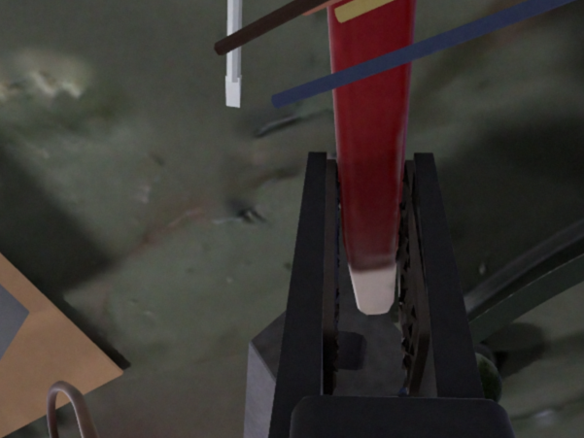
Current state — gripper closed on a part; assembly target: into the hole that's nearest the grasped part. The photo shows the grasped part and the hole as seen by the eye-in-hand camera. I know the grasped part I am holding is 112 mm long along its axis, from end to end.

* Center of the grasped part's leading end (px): [373, 302]
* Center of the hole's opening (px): [337, 349]
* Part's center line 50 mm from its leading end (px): [369, 117]
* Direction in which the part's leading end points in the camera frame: [0.07, 0.84, 0.53]
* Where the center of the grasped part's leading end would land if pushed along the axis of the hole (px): [364, 354]
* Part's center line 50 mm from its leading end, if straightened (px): [406, 116]
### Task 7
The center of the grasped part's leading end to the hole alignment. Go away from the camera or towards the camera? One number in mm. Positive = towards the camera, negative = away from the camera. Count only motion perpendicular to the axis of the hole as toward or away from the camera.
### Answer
-0.1
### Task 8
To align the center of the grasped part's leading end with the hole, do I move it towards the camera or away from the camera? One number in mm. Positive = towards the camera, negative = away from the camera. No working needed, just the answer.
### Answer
-0.1
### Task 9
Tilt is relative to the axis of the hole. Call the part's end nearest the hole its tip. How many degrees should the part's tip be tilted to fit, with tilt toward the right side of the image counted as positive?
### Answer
-8.7°
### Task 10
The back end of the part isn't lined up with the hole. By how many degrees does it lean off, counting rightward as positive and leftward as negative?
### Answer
-8.7°
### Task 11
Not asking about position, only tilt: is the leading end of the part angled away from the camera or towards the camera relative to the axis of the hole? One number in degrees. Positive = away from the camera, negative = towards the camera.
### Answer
2.4
